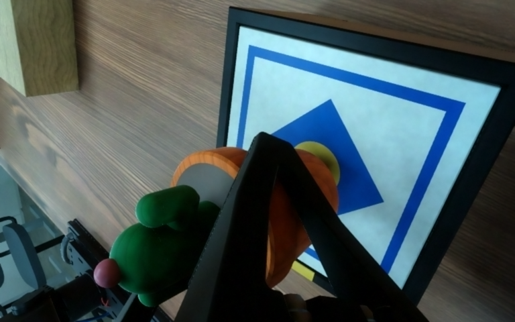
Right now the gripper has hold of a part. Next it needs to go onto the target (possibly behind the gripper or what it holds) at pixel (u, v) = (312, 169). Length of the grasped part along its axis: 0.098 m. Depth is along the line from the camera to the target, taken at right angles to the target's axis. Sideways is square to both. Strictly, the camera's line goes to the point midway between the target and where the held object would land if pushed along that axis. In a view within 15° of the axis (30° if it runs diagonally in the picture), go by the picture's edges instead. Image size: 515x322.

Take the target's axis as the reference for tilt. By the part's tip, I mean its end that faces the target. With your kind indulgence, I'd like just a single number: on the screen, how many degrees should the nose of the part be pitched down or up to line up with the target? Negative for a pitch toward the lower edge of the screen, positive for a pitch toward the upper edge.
+7°
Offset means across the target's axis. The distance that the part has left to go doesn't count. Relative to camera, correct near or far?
Near
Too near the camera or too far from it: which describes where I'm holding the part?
Too far from it.
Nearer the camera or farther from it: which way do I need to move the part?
Nearer the camera.
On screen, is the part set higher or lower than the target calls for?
lower
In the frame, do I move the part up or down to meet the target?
up
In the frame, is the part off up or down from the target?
down
